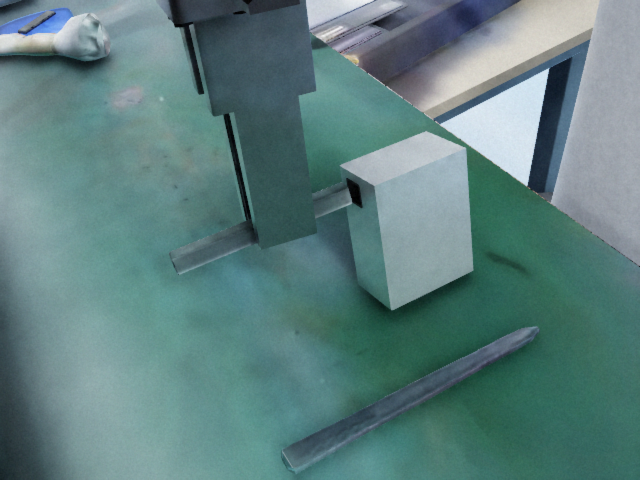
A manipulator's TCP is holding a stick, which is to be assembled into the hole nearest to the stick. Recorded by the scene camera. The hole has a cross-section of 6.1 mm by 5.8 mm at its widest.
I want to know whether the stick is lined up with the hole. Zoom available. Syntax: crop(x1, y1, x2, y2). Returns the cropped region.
crop(310, 130, 410, 230)
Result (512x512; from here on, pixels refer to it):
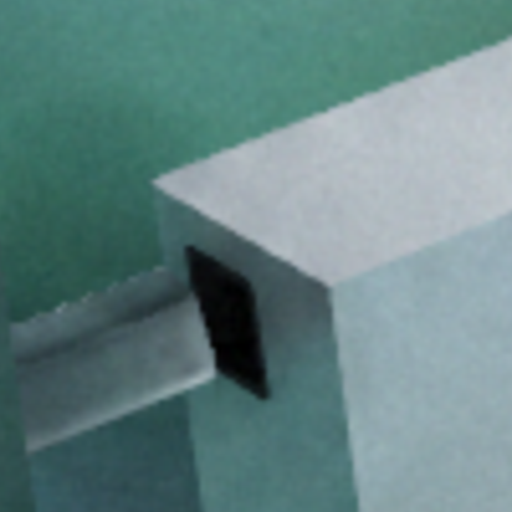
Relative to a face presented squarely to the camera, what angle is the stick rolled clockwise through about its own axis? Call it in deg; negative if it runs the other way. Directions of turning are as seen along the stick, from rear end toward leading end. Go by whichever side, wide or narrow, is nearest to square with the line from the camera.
28
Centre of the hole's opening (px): [227, 322]
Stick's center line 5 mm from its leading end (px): [109, 354]
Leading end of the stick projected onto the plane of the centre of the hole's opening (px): [209, 313]
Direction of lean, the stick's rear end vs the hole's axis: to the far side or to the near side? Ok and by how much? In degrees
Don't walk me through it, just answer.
12 deg to the far side
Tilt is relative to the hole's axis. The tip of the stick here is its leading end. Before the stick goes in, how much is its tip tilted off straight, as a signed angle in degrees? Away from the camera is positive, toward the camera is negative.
-12°
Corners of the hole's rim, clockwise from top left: [192, 256], [248, 290], [262, 389], [207, 354]
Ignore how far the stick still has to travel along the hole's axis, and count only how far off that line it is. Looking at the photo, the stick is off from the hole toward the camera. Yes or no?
No
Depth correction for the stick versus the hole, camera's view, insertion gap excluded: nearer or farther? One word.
nearer
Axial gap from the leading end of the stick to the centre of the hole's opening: 0.0011 m
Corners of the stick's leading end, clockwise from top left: [164, 260], [197, 294], [221, 379], [188, 345]
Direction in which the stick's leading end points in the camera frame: [0.91, -0.38, 0.16]
